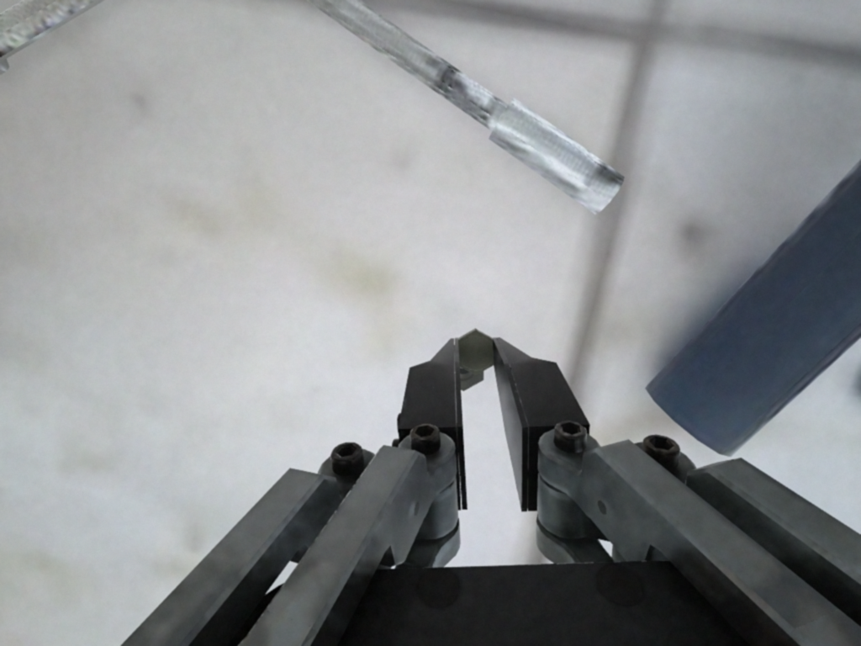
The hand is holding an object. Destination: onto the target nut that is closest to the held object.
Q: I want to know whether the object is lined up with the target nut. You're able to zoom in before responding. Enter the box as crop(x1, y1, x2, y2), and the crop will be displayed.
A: crop(390, 250, 550, 410)
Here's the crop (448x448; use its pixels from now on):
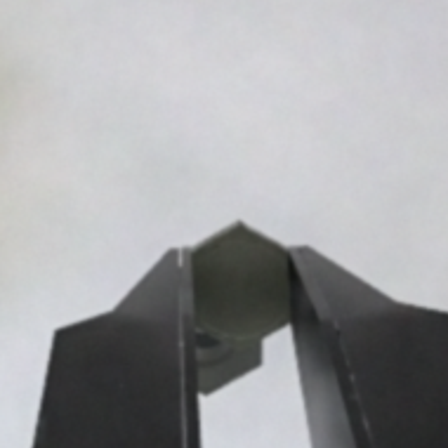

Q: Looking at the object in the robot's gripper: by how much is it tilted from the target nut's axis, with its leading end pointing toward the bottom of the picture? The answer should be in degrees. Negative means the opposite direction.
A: 0

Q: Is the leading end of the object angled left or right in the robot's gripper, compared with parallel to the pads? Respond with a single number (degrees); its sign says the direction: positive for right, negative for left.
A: 0

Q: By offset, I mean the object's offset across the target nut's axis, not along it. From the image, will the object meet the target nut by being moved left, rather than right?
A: Yes

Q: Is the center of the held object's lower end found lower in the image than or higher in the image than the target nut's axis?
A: higher
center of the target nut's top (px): (206, 335)
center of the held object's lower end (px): (238, 281)
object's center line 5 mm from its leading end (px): (240, 290)
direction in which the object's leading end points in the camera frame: [0.05, -0.15, 0.99]
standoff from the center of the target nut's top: 3.0 mm
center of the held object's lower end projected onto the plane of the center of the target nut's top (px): (236, 275)
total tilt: 0 degrees
